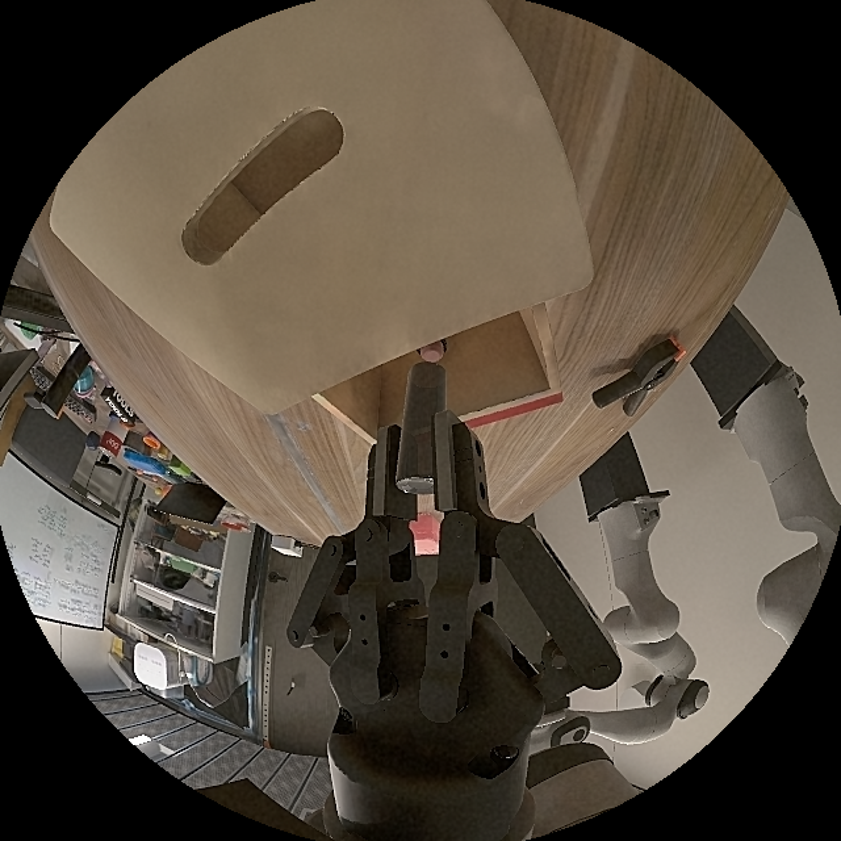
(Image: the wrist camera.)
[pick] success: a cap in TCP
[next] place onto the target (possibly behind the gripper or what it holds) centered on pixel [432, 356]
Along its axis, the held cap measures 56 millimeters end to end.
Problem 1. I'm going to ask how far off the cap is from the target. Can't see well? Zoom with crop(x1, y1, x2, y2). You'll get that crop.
crop(370, 340, 510, 480)
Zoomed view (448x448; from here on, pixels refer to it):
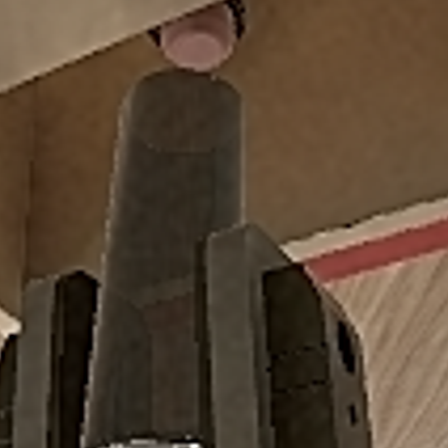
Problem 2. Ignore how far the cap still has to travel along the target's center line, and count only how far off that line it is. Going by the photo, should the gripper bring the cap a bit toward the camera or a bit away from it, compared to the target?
A bit toward the camera, 3.1 mm.
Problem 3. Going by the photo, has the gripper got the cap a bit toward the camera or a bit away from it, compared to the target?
A bit away from the camera, 3.1 mm.
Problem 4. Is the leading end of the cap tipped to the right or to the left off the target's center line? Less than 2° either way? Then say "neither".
right
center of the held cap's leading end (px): [184, 113]
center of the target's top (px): [198, 52]
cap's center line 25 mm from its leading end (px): [174, 250]
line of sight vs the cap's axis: 46°
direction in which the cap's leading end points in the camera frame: [0.07, -0.82, 0.57]
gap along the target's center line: 9.8 mm
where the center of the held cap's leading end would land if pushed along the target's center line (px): [182, 67]
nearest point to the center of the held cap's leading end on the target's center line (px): [200, 97]
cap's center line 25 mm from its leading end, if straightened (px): [188, 250]
